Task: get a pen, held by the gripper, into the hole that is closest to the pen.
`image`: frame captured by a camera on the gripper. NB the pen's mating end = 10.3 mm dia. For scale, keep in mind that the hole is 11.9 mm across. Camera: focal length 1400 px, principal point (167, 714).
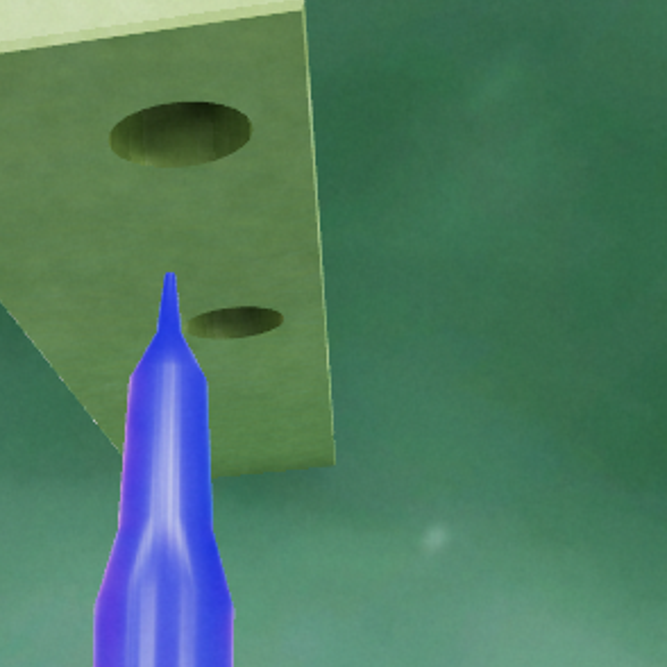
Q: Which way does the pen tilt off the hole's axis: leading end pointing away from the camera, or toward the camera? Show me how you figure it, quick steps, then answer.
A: If it were straight, the pen would be seen about 71° from end-on
It's seen about 61° from end-on
Its rear end leans 71 - 61 = 10° toward the camera, so its leading end points away from the camera
Answer: Away
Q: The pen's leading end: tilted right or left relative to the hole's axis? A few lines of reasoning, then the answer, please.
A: Leading end at (170, 274)
20 mm back along its center line: (165, 518)
If it were straight, that would be at (188, 528)
The difference has a component of 21.9 px left
At about 13.06 px/mm, that's 21.9 / 13.06 = 1.7 mm
Its rear end leans asin(1.7 / 20) = 5° that way, so its leading end points right
Answer: Right
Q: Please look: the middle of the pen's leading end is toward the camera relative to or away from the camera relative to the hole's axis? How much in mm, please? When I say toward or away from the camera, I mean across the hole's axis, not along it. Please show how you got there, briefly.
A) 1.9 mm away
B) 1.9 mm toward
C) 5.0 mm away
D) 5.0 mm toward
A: Leading end at (170, 274), hole at (180, 136)
Gap along the axis ≈ 13.2 mm
Pushed straight in, it lands at (157, 109)
Its miss has a component of 28.5 px toward the camera
Scale that way ≈ 5.68 px/mm
Offset = 28.5 / 5.68 = 5.0 mm
Answer: D
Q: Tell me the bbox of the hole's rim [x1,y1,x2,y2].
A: [107, 101, 253, 167]
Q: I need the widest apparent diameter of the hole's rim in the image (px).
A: 146 px
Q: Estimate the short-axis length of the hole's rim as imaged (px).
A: 65 px
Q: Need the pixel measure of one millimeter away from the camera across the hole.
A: 5.4
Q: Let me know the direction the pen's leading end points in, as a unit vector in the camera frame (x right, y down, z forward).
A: [0.02, -0.98, 0.20]
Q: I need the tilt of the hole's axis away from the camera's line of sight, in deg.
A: 66°
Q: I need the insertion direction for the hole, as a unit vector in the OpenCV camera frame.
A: [-0.07, -1.00, 0.04]
